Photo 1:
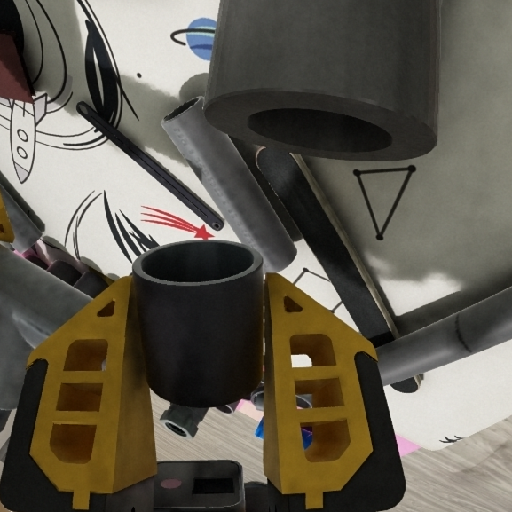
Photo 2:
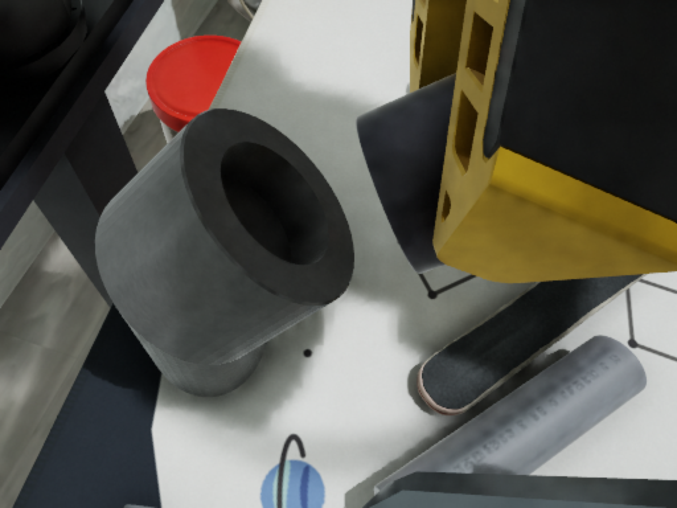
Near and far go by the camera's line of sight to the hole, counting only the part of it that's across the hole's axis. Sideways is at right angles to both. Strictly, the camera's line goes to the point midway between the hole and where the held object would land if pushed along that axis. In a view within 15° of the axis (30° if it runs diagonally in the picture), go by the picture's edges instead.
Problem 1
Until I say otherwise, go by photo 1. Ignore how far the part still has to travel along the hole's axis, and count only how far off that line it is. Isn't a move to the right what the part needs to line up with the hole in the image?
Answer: Yes

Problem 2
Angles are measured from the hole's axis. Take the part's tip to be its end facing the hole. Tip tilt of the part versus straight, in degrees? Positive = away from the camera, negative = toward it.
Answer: -20°

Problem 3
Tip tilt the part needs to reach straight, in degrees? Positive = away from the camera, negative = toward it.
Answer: +20°

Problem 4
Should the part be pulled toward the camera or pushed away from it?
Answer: pulled

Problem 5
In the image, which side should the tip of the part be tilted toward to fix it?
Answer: Right

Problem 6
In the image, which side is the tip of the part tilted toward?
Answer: Left

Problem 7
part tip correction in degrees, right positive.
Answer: 9
